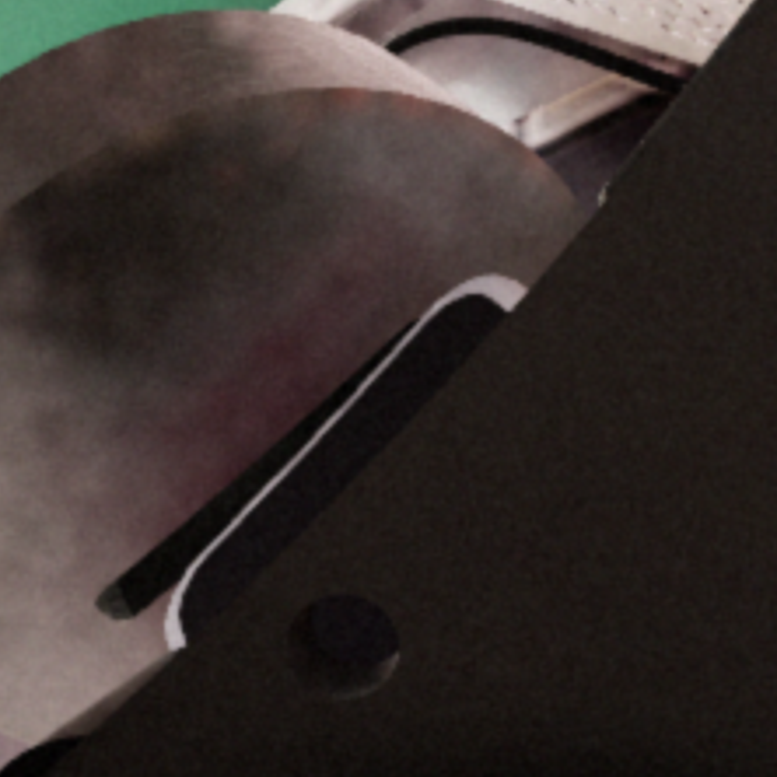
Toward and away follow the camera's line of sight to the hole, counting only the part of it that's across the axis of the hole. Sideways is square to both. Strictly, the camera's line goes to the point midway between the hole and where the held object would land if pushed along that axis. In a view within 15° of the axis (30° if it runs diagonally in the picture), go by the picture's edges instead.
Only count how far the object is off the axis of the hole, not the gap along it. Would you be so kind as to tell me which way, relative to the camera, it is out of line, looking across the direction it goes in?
Toward the camera
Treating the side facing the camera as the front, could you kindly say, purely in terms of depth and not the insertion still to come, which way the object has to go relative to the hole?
Toward the back
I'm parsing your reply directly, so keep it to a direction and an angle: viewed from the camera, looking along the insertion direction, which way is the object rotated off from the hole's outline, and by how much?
counterclockwise 6°
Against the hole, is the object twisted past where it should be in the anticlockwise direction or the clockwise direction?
anticlockwise
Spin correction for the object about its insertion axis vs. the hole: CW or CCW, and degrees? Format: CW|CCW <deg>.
CW 6
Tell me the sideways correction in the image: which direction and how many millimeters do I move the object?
Left, 11.4 mm
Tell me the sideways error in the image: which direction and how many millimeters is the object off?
Right, 11.4 mm
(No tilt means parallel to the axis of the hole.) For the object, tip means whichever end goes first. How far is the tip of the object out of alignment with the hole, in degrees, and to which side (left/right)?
2 degrees, right
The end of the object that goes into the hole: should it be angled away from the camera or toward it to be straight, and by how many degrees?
Toward the camera, 12°
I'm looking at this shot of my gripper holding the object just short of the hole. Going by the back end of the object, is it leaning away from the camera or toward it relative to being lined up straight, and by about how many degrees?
Toward the camera, 12°
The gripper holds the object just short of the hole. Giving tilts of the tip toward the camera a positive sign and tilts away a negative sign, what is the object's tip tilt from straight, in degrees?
-12°
